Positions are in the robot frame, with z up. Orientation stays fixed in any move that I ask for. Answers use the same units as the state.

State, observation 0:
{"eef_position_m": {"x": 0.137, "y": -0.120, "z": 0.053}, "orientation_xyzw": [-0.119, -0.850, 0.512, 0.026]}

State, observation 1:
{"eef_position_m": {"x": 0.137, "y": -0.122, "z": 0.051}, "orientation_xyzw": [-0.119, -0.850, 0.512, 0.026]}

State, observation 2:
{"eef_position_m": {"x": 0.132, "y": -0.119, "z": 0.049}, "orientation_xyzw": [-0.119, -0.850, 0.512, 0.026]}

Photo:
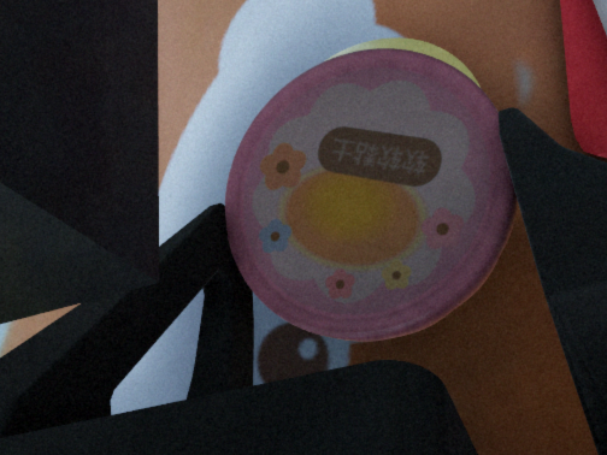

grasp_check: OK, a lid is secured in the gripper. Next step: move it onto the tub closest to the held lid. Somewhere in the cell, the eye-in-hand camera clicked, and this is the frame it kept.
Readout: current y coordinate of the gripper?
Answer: -0.119 m
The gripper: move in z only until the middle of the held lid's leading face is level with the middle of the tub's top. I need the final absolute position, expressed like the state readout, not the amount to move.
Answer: {"x": 0.132, "y": -0.119, "z": 0.043}
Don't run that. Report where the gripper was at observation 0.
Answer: {"x": 0.137, "y": -0.120, "z": 0.053}
